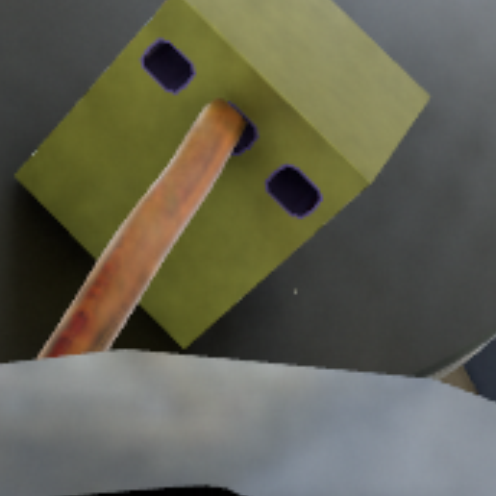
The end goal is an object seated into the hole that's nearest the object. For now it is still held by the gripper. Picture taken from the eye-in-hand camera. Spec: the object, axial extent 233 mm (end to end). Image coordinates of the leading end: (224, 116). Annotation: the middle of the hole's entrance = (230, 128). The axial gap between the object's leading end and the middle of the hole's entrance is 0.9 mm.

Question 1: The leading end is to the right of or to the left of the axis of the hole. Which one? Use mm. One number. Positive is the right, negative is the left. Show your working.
Leading end at (224, 116), hole at (230, 128)
Gap along the axis ≈ 0.9 mm
Pushed straight in, it lands at (226, 115)
Its miss has a component of 4.5 px to the left
Scale that way ≈ 4.32 px/mm
Offset = 4.5 / 4.32 = 1.0 mm
Answer: -1.0

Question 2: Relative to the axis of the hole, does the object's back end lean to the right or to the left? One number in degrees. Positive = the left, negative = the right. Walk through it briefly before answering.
Leading end at (224, 116)
50 mm back along its center line: (157, 220)
If it were straight, that would be at (128, 206)
The difference has a component of 29.1 px to the right
At about 5.02 px/mm, that's 29.1 / 5.02 = 5.8 mm
Its back end leans asin(5.8 / 50) = 7° that way, so its leading end points to the left
Answer: -7

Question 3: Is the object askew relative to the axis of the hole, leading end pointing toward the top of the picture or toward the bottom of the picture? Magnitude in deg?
up, 2 degrees

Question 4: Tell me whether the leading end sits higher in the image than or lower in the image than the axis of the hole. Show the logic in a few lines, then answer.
Leading end at (224, 116), hole at (230, 128)
Gap along the axis ≈ 0.9 mm
Pushed straight in, it lands at (226, 115)
Its miss has a component of 12.5 px toward the top of the picture
Scale that way ≈ 4.22 px/mm
Offset = 12.5 / 4.22 = 3.0 mm
Answer: higher
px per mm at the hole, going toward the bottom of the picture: 4.2
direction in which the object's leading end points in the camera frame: [0.32, -0.36, 0.88]
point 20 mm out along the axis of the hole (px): (196, 161)
